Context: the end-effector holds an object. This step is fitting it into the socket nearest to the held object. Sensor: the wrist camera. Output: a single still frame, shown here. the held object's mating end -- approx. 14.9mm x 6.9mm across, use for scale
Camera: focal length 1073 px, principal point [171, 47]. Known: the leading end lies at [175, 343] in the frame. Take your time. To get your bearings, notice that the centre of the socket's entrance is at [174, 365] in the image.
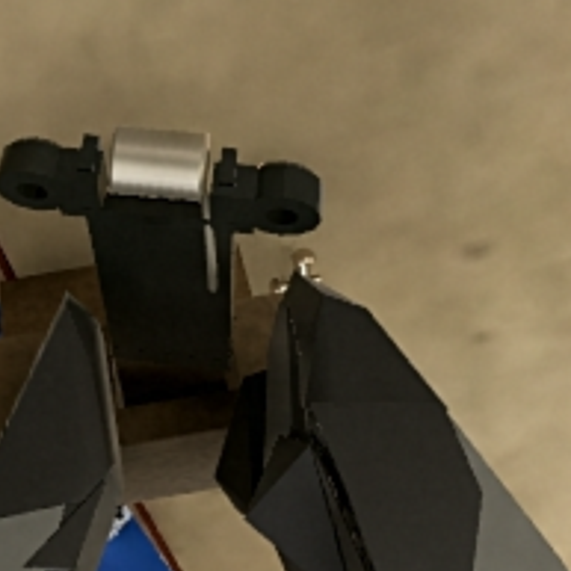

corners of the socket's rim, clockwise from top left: [109, 343], [229, 323], [241, 387], [118, 408]
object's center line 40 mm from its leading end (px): [162, 189]
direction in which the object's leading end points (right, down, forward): [0.03, 0.61, 0.79]
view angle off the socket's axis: 16 degrees
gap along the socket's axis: 10.2 mm
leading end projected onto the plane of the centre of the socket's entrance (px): [177, 365]

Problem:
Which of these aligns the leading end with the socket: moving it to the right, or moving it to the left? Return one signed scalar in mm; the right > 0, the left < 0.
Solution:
-0.3

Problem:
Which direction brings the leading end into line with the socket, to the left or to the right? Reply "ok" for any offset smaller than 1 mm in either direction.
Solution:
ok

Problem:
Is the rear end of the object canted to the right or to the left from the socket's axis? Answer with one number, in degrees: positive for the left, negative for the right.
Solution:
0

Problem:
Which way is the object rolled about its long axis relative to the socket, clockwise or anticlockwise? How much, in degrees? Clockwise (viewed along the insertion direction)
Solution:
clockwise, 16 degrees

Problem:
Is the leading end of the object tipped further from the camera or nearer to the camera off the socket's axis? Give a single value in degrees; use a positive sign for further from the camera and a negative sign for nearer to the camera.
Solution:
-5

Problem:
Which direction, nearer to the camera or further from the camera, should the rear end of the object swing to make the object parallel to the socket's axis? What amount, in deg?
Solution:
nearer, 5 degrees

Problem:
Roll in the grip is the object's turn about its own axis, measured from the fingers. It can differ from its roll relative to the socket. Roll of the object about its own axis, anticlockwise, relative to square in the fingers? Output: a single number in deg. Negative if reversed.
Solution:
-11
